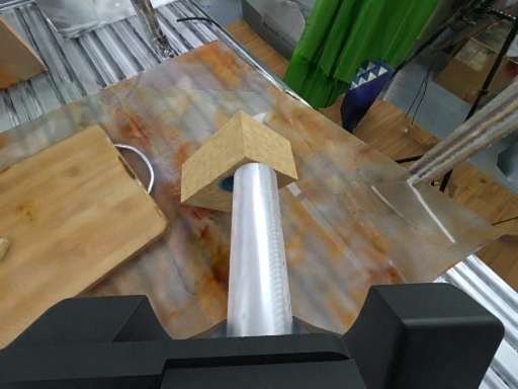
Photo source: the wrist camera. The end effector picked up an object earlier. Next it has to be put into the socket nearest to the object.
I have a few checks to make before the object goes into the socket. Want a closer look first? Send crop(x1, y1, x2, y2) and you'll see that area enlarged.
crop(90, 70, 370, 350)
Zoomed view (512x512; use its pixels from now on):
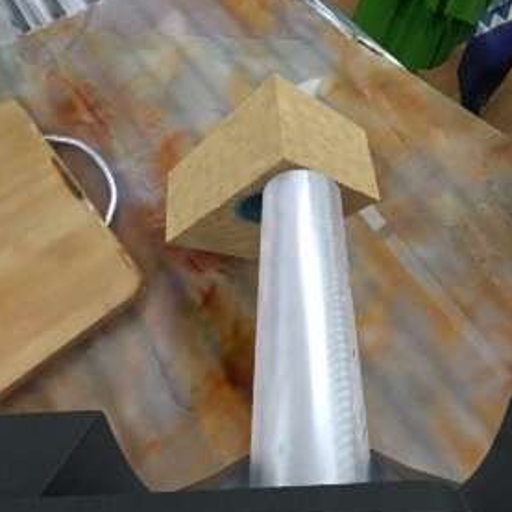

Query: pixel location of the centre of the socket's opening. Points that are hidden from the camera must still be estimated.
(274, 208)

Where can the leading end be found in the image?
(301, 195)

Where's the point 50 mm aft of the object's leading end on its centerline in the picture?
(304, 279)

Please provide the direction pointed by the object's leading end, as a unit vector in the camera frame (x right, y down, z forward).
[-0.04, -0.81, 0.58]

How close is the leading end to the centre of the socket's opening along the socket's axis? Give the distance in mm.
6.5 mm

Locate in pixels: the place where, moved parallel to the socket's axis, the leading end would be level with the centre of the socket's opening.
(300, 185)

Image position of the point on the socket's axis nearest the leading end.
(275, 217)

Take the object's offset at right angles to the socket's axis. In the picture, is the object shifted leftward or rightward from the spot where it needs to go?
It's shifted rightward.

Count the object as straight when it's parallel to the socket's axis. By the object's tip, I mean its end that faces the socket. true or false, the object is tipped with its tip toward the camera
false

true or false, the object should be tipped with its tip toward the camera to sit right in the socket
true

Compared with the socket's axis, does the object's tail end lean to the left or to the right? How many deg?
left, 5°

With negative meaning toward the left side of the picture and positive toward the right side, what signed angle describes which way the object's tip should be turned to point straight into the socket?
-5°

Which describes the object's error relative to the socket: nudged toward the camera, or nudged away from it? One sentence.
It's nudged toward the camera.

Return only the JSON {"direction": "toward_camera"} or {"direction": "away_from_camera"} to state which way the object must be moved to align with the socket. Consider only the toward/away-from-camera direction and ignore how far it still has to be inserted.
{"direction": "away_from_camera"}
